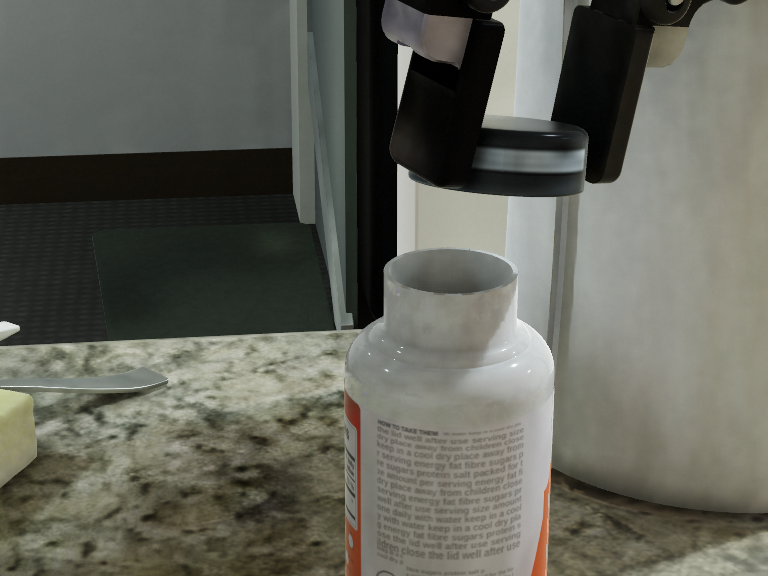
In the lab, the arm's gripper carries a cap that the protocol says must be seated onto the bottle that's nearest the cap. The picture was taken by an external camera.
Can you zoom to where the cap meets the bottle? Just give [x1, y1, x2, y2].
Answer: [270, 0, 700, 430]
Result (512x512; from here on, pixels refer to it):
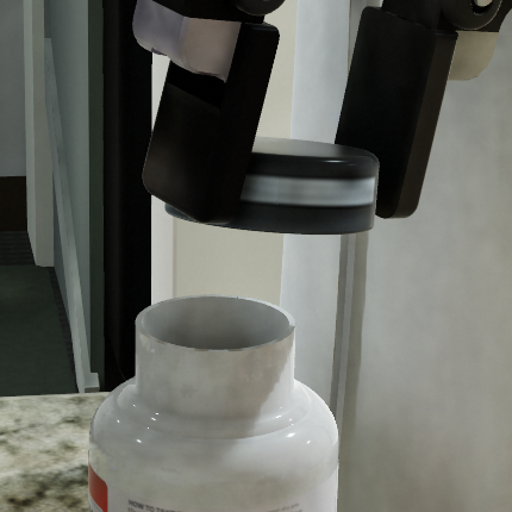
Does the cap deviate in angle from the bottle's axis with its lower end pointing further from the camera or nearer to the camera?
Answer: Nearer
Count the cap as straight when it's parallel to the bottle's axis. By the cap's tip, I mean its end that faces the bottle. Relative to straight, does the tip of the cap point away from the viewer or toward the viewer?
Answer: toward
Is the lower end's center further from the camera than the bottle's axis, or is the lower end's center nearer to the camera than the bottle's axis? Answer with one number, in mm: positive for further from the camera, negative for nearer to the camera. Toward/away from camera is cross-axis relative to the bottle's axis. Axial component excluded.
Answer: -3
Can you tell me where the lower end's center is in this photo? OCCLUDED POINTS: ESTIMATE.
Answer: (268,219)
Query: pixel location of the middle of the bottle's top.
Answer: (215,322)
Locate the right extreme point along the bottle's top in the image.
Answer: (296,323)
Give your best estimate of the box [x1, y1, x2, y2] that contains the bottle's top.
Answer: [136, 294, 295, 351]
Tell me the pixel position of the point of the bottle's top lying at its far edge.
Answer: (216,294)
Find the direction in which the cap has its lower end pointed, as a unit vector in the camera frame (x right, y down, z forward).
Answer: [-0.07, 0.98, 0.18]
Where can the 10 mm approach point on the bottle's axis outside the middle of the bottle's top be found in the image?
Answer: (216,274)
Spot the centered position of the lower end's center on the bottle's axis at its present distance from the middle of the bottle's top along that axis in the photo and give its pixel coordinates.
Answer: (217,213)
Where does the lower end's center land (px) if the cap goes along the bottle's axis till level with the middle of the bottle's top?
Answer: (266,328)
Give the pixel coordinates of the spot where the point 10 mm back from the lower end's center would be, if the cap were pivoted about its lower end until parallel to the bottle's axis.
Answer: (270,169)
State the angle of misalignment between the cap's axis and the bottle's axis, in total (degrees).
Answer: 12
